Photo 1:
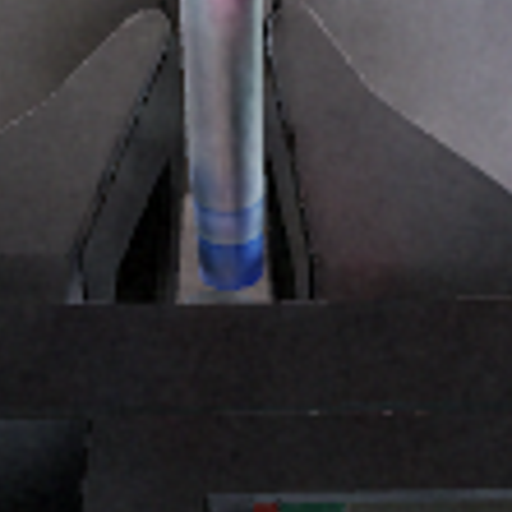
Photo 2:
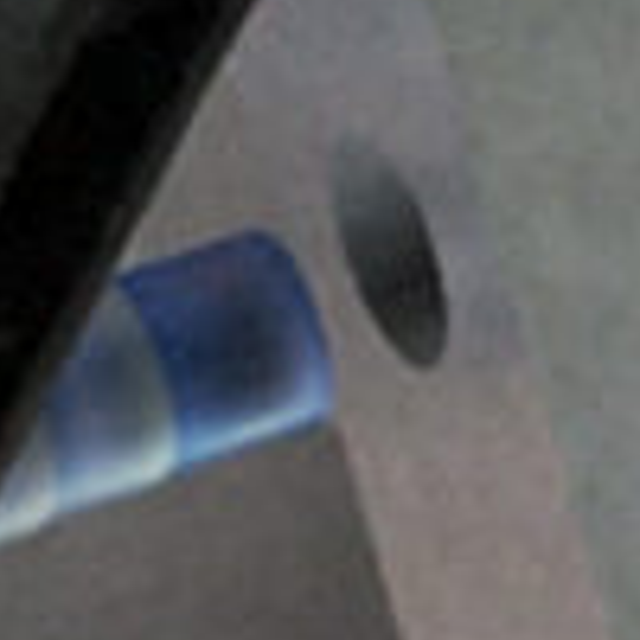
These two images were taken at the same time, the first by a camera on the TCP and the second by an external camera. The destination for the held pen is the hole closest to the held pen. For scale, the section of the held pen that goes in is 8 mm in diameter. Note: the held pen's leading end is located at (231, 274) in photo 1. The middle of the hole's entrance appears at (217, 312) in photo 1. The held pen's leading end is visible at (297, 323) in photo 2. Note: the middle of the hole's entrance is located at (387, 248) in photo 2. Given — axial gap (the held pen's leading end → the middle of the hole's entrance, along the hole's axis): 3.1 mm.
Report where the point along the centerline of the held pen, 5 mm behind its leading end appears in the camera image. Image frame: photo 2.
(174, 363)

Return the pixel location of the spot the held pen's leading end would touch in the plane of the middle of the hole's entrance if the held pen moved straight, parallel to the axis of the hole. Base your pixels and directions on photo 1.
(232, 295)

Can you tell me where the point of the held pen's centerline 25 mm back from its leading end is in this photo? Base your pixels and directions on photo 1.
(224, 87)

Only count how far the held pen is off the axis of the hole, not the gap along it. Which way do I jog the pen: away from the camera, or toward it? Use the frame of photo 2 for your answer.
toward

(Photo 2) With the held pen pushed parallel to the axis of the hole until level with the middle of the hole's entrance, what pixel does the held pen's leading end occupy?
(372, 296)

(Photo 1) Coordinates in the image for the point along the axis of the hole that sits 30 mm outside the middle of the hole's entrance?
(208, 82)

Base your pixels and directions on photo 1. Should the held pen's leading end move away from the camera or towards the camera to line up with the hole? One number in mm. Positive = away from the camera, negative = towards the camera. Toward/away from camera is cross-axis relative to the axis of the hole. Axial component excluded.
-3.1

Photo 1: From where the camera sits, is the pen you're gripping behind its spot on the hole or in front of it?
Behind
